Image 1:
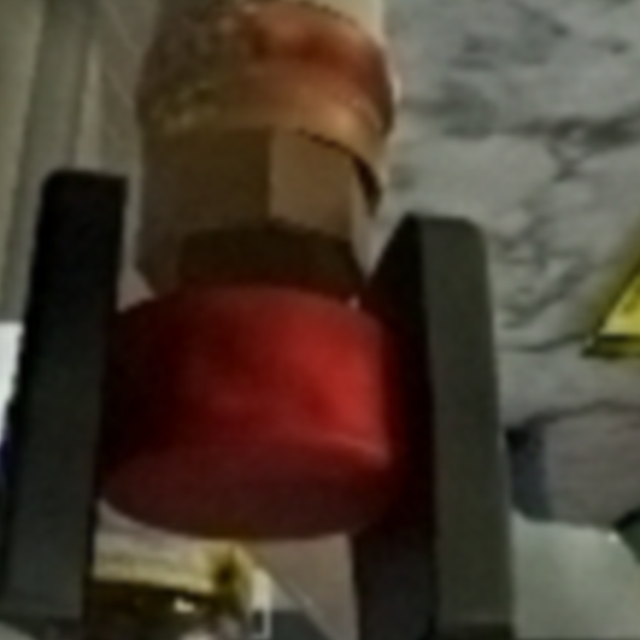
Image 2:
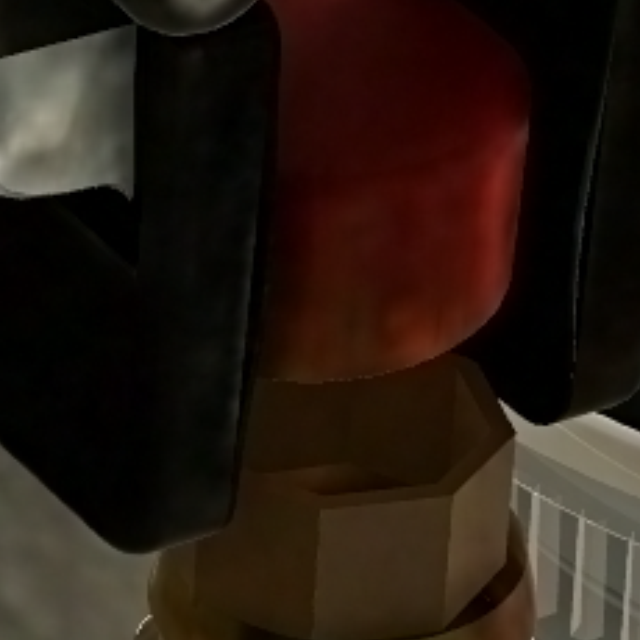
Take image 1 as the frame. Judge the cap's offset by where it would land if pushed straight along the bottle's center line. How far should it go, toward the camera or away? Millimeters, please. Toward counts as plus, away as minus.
-2.7 mm
